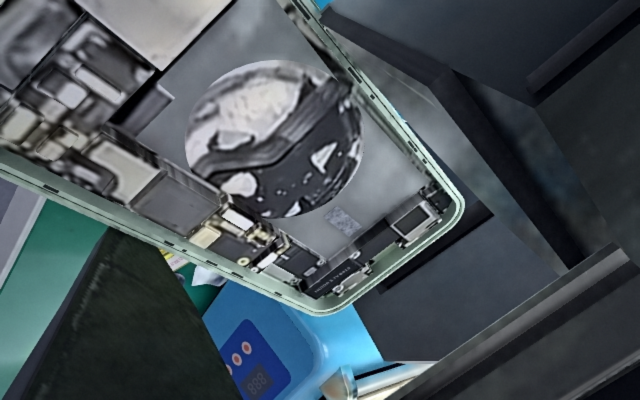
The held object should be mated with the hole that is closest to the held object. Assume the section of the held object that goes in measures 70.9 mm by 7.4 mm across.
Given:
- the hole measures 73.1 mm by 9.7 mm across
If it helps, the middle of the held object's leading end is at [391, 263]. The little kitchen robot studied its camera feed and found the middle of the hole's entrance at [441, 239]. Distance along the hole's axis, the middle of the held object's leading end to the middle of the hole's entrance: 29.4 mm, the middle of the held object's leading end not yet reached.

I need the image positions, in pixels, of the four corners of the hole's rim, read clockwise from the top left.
[369, 277], [505, 180], [521, 197], [380, 295]
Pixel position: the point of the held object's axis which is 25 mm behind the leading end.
[358, 238]
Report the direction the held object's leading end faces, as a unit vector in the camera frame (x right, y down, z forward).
[0.57, 0.45, 0.69]
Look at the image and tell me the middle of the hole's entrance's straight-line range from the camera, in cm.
20.0 cm
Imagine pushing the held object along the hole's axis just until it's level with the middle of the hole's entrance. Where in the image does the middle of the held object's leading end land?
[412, 278]
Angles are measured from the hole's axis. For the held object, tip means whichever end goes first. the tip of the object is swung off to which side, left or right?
right
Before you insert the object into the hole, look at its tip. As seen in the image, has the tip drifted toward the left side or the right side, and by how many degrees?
The right side, 9 degrees
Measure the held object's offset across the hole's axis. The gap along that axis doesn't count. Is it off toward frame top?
No
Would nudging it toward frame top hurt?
No
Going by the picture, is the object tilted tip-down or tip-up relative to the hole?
tip-down
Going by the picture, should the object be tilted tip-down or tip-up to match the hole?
tip-up
